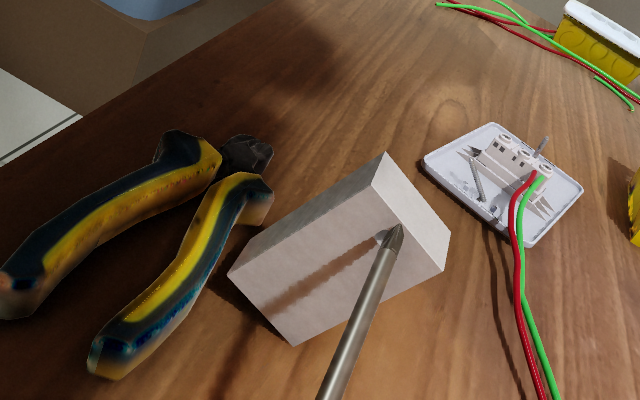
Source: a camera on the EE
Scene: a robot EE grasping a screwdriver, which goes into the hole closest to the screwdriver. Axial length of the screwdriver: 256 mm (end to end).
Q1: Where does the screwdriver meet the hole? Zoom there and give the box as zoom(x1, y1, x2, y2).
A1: zoom(330, 160, 470, 300)
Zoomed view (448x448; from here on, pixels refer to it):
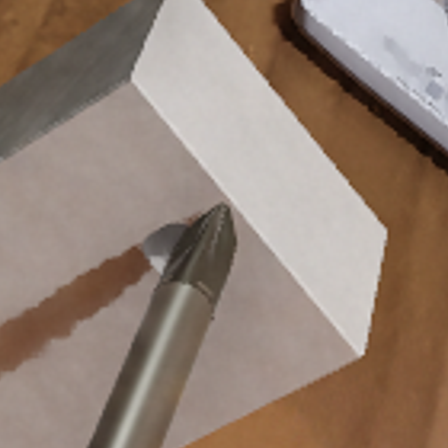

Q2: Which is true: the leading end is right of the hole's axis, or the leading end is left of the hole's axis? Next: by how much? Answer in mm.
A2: Right, 3.0 mm

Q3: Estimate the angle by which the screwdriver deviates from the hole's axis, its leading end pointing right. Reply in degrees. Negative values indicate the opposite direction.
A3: +3

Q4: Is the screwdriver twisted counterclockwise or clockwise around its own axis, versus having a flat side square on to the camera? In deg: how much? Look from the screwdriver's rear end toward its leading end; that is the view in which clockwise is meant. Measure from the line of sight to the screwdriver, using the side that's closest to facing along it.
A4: Clockwise, 32°

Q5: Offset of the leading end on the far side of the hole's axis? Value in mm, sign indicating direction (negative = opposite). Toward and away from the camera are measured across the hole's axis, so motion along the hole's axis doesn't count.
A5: -7.6

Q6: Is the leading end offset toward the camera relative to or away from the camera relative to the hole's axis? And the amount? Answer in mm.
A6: Toward, 7.6 mm

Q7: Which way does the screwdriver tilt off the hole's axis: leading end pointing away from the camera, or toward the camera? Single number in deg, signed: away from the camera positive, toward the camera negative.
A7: -10

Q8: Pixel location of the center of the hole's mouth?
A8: x=176, y=251

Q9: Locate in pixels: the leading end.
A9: x=223, y=205

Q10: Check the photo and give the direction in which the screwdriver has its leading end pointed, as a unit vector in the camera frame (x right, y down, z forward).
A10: [0.35, -0.59, 0.73]
